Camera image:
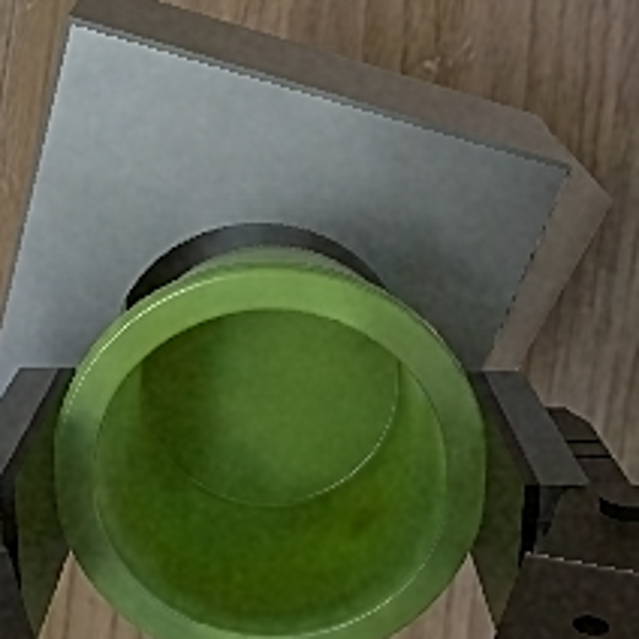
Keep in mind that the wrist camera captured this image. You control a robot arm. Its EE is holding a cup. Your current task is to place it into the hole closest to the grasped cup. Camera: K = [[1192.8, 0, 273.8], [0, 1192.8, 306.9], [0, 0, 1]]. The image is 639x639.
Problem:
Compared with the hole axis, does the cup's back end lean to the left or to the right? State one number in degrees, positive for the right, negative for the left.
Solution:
-1.0
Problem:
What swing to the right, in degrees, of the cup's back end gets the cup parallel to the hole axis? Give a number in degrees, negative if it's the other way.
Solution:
1.0
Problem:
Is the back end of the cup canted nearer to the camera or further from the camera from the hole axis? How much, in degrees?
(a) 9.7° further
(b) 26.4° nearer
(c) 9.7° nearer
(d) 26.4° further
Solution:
c
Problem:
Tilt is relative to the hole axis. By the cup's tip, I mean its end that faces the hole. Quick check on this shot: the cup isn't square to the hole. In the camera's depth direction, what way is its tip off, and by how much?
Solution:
Away from the camera, 9.7°
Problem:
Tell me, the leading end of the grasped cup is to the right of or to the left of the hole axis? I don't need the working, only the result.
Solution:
right
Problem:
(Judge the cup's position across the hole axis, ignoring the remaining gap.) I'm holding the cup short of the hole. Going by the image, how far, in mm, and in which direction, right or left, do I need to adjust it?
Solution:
1.8 mm, left
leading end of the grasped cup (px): (271, 379)
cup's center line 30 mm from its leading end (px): (270, 463)
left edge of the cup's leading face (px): (132, 381)
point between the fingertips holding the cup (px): (270, 449)
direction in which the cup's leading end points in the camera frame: [0.00, -0.28, 0.96]
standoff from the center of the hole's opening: 6.2 mm
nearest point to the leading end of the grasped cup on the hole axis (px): (259, 379)
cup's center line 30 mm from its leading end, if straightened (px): (275, 499)
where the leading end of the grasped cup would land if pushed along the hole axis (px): (270, 358)
